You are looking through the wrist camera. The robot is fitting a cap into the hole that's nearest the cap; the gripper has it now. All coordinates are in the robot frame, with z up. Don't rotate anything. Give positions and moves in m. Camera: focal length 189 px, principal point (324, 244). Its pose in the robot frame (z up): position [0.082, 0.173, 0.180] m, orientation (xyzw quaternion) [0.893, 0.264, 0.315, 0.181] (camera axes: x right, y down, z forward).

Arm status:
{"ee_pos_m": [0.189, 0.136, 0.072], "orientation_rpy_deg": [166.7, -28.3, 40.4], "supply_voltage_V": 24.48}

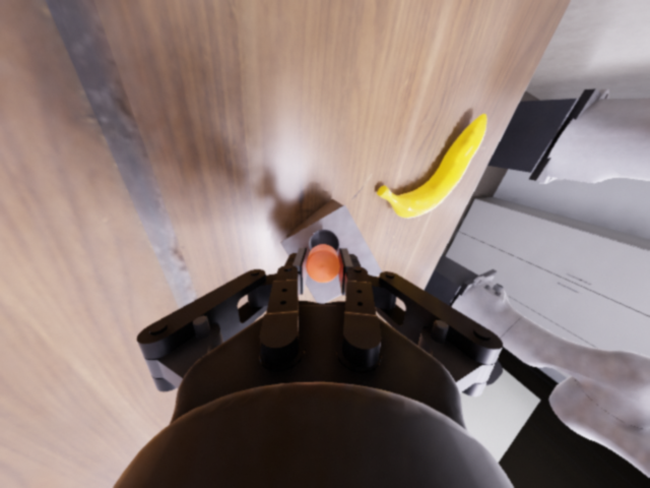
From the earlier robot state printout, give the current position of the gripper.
[0.189, 0.136, 0.072]
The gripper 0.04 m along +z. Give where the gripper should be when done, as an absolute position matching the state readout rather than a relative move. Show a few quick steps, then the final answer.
Now at [0.189, 0.136, 0.072]
Move by [0.000, 0.000, 0.040]
x: 0.189 + 0.000 = 0.189
y: 0.136 + 0.000 = 0.136
z: 0.072 + 0.040 = 0.112
Answer: [0.189, 0.136, 0.112]
